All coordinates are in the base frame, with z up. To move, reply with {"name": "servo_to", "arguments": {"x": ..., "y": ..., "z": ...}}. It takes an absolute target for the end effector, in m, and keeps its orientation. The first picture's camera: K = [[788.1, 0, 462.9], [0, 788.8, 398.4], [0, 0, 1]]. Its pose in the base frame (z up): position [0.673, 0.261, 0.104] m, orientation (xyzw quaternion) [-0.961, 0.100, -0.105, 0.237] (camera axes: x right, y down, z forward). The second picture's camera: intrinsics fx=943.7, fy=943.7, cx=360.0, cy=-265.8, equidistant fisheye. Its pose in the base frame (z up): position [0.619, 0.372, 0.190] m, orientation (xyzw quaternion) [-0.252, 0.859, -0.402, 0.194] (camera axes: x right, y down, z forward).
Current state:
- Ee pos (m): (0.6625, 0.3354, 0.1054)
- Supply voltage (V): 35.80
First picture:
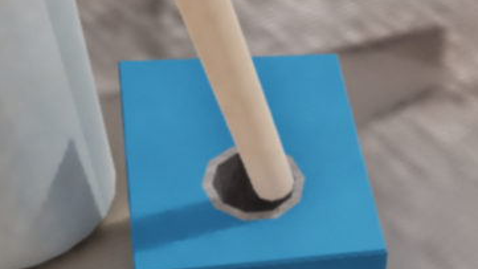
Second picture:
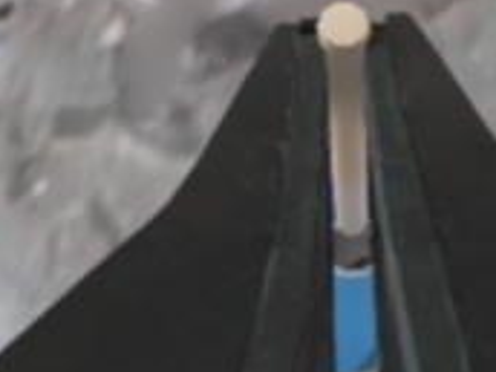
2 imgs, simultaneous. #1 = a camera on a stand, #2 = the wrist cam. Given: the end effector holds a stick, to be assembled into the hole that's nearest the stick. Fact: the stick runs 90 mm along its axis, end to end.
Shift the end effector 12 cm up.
{"name": "servo_to", "arguments": {"x": 0.6625, "y": 0.3354, "z": 0.2254}}
